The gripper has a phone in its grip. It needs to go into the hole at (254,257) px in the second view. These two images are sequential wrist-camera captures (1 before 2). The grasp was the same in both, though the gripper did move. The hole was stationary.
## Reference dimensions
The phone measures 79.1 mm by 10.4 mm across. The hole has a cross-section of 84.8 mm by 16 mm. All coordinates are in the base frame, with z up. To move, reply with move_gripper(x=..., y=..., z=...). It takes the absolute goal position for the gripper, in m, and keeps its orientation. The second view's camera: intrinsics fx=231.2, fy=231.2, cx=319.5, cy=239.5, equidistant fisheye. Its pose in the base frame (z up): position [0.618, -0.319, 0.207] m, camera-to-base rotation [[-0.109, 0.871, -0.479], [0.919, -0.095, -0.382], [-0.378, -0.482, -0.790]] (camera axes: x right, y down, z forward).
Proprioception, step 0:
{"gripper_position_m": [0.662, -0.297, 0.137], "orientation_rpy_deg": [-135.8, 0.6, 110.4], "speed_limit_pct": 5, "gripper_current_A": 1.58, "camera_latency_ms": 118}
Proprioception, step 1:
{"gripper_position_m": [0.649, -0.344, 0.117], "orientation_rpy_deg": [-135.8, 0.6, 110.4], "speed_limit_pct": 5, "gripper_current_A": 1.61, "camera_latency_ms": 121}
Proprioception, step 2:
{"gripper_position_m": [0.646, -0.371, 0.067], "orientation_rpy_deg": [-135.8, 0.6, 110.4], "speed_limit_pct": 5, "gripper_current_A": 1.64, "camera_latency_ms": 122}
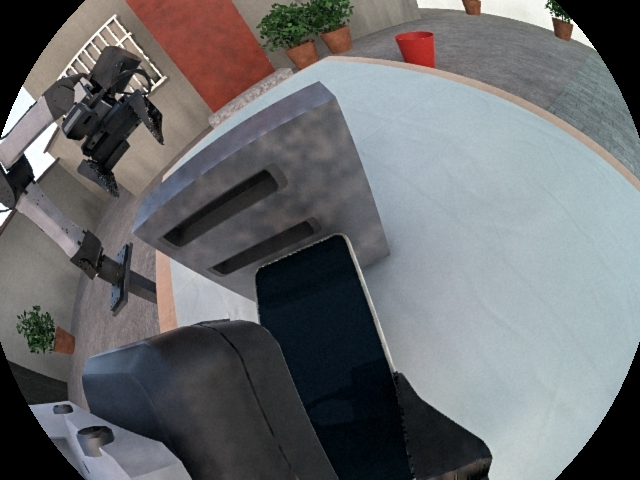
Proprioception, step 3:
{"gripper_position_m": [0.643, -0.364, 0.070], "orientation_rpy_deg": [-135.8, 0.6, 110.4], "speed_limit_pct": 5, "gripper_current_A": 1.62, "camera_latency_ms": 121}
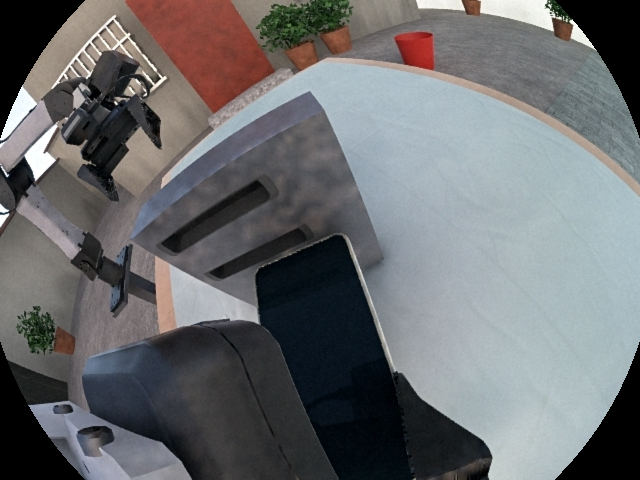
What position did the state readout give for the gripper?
[0.643, -0.364, 0.070]
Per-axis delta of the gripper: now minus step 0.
[-0.019, -0.067, -0.067]
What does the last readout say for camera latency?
121 ms
